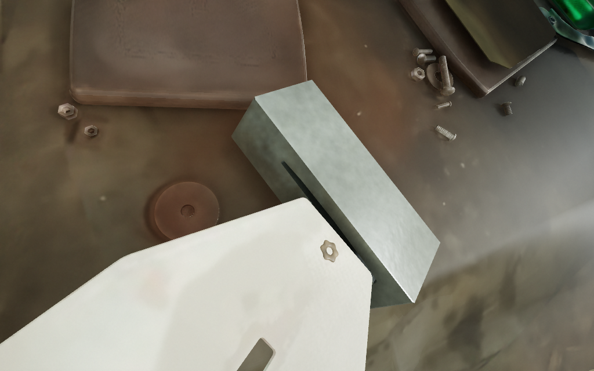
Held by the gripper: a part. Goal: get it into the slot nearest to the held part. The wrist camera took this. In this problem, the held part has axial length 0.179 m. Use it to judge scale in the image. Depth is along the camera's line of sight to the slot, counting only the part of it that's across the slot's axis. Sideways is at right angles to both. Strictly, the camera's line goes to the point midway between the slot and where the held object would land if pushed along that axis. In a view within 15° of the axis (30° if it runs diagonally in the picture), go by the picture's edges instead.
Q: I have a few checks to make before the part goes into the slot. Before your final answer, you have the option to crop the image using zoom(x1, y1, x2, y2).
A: zoom(160, 71, 460, 371)
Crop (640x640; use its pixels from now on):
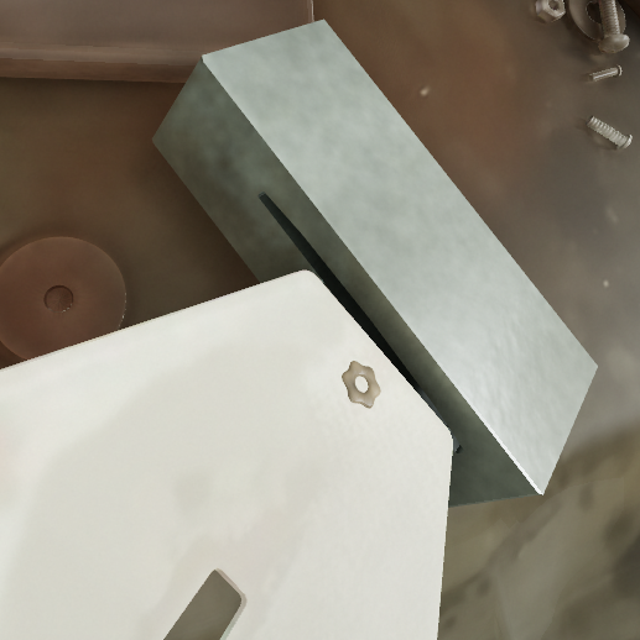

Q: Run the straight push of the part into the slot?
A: Not yet. Swing the part's tail end 6.9 deg left, pivoting on its leading end. Shift the part 5 mm left and 3 mm to the far side. Then push it straight in.
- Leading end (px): [378, 346]
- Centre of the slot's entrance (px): [361, 320]
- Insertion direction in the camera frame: [0.60, -0.43, 0.68]
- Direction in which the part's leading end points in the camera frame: [0.50, -0.49, 0.71]
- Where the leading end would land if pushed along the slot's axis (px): [391, 331]
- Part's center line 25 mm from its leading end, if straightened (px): [293, 439]
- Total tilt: 7.1 deg
